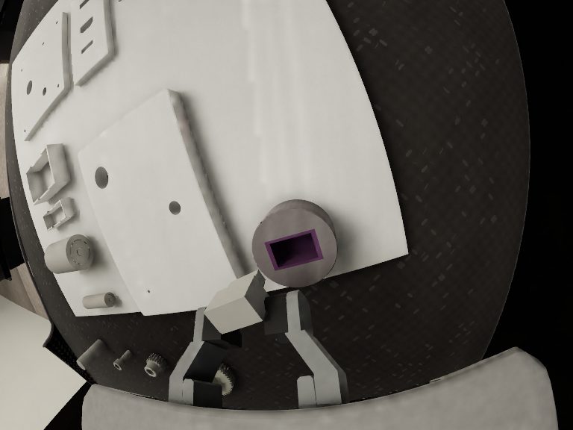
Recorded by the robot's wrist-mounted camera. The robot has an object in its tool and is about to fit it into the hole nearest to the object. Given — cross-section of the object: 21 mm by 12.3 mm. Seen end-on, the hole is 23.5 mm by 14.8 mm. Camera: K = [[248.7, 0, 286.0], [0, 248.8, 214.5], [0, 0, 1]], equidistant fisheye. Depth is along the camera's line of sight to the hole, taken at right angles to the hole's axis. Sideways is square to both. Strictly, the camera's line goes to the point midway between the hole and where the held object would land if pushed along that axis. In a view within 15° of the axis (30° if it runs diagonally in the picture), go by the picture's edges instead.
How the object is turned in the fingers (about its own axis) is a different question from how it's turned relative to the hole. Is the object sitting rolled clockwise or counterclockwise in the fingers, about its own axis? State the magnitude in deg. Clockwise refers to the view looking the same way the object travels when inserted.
counterclockwise, 12°

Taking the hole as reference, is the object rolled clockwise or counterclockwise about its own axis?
counterclockwise

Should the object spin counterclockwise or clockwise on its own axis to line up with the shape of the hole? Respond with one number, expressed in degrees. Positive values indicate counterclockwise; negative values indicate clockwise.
-12

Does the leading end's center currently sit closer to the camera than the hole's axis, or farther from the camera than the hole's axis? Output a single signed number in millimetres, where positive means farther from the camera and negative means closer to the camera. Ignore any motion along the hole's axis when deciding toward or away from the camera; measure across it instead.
+12

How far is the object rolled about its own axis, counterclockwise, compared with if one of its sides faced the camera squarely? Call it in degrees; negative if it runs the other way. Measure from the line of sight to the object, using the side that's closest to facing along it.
-34

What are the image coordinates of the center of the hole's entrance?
(293, 250)

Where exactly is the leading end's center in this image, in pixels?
(248, 282)

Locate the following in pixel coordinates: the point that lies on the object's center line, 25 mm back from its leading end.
(232, 315)

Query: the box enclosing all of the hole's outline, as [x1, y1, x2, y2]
[269, 232, 318, 267]

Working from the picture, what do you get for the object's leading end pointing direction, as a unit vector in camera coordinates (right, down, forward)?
[0.13, -0.28, 0.95]

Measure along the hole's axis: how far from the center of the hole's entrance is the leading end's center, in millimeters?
27 mm

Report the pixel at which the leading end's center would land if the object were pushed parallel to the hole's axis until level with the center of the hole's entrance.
(261, 259)

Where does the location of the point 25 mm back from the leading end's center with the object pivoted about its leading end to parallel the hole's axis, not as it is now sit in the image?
(232, 314)
